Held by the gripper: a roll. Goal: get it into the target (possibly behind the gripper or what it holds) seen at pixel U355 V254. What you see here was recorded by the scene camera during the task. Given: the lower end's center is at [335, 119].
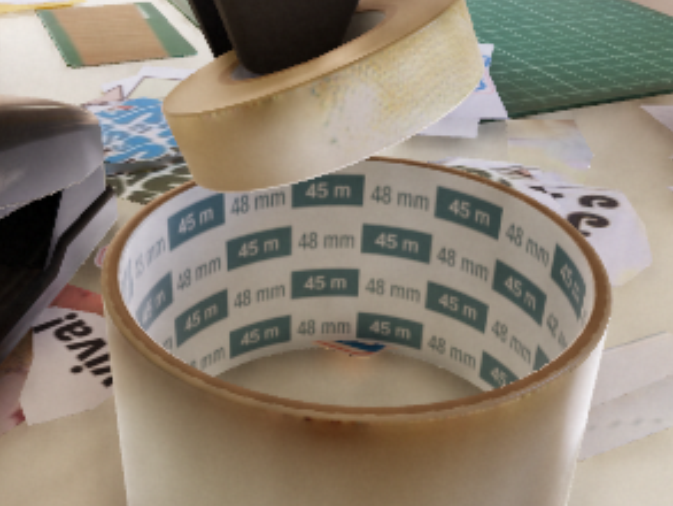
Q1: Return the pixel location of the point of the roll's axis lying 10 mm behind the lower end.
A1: [312, 58]
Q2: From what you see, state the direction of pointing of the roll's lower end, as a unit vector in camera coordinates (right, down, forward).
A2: [0.36, 0.84, 0.41]
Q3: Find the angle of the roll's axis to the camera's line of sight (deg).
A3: 75 degrees
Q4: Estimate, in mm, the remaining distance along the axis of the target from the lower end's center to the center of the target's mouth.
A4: 21.9 mm
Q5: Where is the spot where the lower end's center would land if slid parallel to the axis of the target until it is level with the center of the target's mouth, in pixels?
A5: [331, 243]
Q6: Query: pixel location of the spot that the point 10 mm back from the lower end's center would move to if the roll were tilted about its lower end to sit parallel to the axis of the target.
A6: [337, 55]
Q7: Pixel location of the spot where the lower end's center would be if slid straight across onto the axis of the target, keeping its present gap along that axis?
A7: [362, 128]
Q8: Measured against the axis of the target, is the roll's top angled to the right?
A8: No
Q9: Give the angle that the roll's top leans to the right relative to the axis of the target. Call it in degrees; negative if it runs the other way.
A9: -23
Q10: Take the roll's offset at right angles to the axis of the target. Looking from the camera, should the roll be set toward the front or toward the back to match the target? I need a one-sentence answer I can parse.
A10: It should be set toward the front.
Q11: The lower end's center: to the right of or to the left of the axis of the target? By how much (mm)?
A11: Left, 4.1 mm
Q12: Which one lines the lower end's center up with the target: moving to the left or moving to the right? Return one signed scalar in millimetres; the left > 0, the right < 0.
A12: -4.1
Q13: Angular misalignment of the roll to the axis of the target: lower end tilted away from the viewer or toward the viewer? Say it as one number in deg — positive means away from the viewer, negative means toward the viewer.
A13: -5
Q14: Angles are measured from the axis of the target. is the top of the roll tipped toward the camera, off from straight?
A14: no
